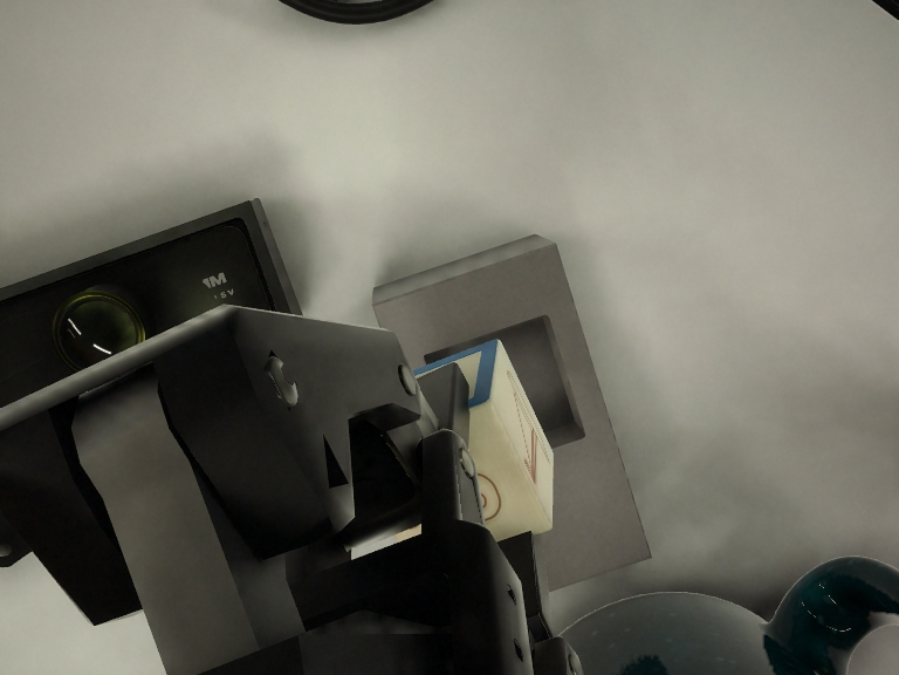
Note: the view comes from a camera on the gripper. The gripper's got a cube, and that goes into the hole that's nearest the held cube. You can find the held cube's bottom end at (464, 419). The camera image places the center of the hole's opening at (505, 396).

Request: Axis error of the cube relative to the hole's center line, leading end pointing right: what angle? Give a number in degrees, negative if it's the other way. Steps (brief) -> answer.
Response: Leading end at (464, 419)
10 mm back along its center line: (460, 441)
If it were straight, that would be at (468, 431)
The difference has a component of 7.9 px left
At about 4.86 px/mm, that's 7.9 / 4.86 = 1.6 mm
Its back end leans asin(1.6 / 10) = 9° that way, so its leading end points right
Answer: 9

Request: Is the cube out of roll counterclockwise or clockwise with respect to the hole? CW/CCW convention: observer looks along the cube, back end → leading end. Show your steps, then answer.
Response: Across its leading end, its midline runs from (403, 441) to (527, 396)
Matched to the hole, that would run from (400, 434) to (530, 402)
So it's rolled about 6° counterclockwise
Answer: counterclockwise

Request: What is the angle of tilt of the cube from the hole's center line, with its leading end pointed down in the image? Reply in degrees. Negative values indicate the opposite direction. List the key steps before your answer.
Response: Leading end at (464, 419)
10 mm back along its center line: (460, 441)
If it were straight, that would be at (468, 431)
The difference has a component of 10.8 px down in the image
At about 4.73 px/mm, that's 10.8 / 4.73 = 2.3 mm
Its back end leans asin(2.3 / 10) = 13° that way, so its leading end points up in the image
Answer: -13

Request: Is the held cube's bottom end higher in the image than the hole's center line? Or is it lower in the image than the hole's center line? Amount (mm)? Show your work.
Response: Leading end at (464, 419), hole at (505, 396)
Gap along the axis ≈ 26.7 mm
Pushed straight in, it lands at (455, 391)
Its miss has a component of 5.9 px up in the image
Scale that way ≈ 4.05 px/mm
Offset = 5.9 / 4.05 = 1.5 mm
Answer: higher, 1.5 mm

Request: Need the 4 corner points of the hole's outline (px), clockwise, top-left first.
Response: (421, 355), (548, 313), (586, 437), (463, 478)

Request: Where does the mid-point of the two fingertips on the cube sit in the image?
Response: (454, 462)

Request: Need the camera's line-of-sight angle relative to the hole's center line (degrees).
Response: 15°

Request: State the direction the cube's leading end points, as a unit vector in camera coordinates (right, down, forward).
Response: [0.10, -0.39, 0.92]
